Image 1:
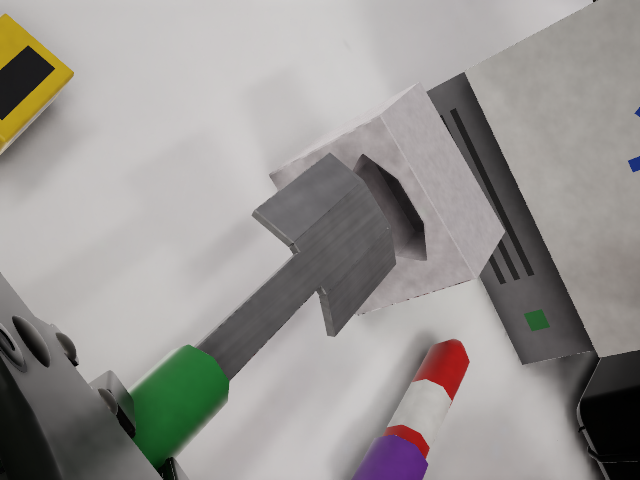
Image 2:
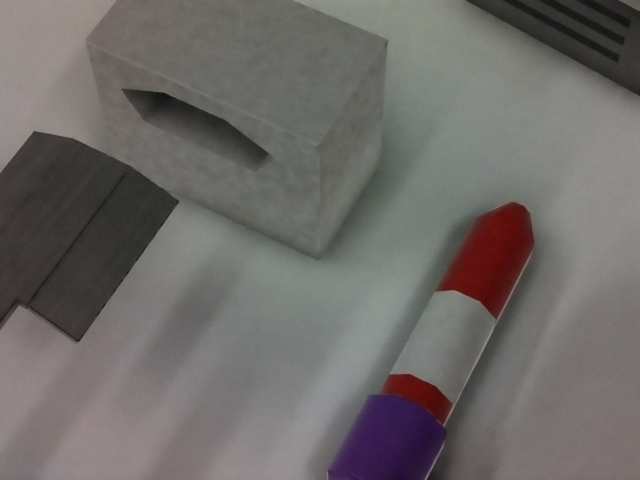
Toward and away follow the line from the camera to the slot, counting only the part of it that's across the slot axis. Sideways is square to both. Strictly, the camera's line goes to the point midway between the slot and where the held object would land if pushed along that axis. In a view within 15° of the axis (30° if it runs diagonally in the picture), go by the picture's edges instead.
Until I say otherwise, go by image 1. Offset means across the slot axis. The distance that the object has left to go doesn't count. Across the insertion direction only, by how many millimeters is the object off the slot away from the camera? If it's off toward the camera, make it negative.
-8.4 mm
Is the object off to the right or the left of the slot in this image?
The left
